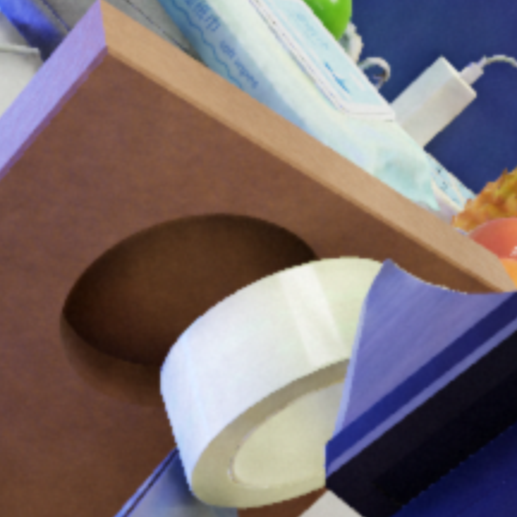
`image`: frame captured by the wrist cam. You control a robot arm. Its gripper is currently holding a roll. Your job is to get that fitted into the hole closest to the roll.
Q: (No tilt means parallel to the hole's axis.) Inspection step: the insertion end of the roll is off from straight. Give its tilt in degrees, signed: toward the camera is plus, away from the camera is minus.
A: 13°

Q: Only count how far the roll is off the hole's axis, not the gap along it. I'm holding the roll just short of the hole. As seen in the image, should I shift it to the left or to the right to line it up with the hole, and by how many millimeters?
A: To the left, 14.1 mm

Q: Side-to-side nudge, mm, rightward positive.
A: -14.1 mm

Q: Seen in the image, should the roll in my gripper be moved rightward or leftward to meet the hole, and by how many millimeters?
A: Leftward, 14.1 mm

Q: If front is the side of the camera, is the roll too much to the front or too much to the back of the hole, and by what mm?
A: Too much to the front, 0.9 mm.

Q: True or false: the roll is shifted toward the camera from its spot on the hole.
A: True

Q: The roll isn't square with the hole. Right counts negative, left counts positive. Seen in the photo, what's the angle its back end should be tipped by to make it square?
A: 7°

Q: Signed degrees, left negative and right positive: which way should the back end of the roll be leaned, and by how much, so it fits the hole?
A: -7°

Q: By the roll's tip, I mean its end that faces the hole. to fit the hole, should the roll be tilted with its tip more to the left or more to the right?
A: right
